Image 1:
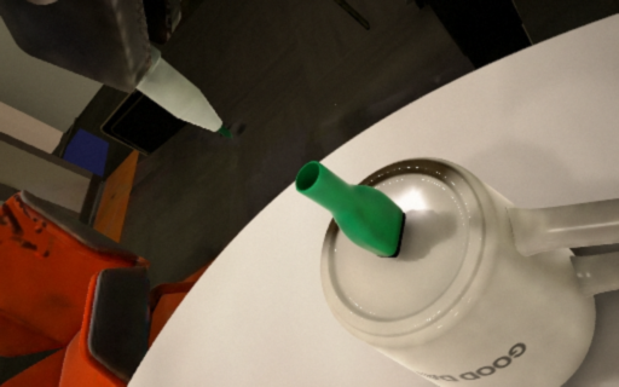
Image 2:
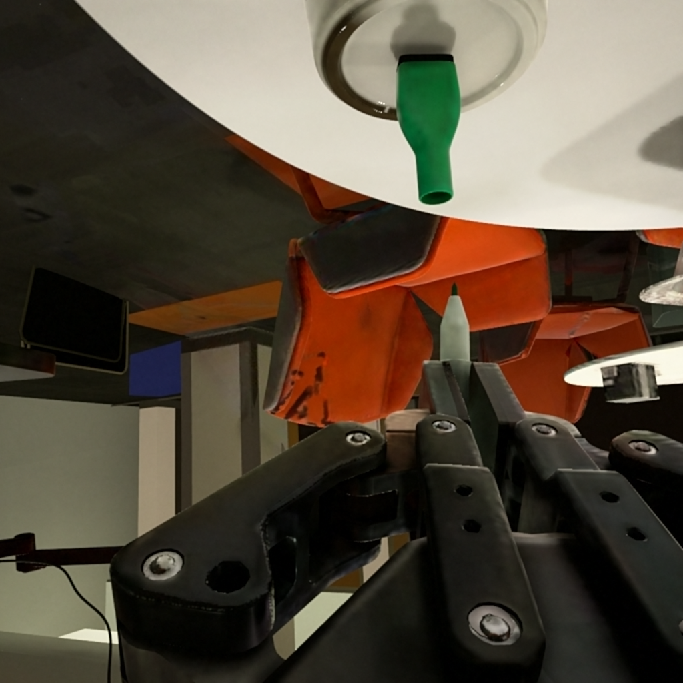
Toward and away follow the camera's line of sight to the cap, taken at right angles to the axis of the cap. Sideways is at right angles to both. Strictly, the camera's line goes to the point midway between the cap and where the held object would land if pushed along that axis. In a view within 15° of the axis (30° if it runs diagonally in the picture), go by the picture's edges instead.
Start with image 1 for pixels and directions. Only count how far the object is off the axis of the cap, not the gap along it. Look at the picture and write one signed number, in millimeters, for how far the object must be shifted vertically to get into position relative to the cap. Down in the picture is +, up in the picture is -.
-3 mm
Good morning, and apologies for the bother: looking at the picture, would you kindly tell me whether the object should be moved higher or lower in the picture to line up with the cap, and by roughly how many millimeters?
Higher, by 3 mm
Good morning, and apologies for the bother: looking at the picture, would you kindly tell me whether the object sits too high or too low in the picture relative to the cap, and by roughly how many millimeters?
Too low, by 3 mm
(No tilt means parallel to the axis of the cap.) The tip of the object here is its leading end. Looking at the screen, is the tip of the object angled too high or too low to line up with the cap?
Too low
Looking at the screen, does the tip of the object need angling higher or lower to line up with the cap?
Higher
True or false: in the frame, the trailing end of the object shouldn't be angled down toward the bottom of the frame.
False
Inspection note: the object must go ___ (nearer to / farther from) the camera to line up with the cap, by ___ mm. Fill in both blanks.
Farther from, 2 mm
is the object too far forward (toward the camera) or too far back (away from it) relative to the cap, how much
too far forward, 2 mm
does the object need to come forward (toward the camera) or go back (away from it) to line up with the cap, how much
back, 2 mm
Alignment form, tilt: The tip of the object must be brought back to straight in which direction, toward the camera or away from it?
The tip must be brought back 2° away from the camera.
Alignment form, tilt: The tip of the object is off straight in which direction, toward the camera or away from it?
The tip is off straight by 2° toward the camera.
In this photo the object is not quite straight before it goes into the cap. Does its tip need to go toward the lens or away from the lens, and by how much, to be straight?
Away from the lens, 2°
